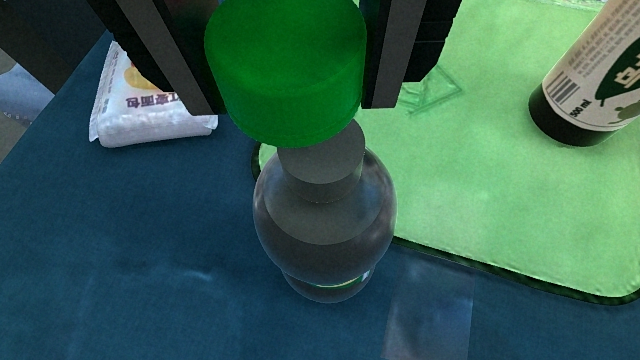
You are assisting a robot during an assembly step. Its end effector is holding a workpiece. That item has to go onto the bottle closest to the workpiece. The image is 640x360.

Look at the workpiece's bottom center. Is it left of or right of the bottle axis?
Left

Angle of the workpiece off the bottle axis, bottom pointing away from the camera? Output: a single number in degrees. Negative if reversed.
-1

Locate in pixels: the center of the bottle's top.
(320, 142)

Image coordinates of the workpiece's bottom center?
(293, 91)

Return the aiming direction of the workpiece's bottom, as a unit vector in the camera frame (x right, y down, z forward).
[0.03, 0.43, 0.90]

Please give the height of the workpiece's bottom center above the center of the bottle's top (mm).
23

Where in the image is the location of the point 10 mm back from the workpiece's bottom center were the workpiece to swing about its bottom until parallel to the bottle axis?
(288, 58)

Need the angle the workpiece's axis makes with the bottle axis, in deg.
1
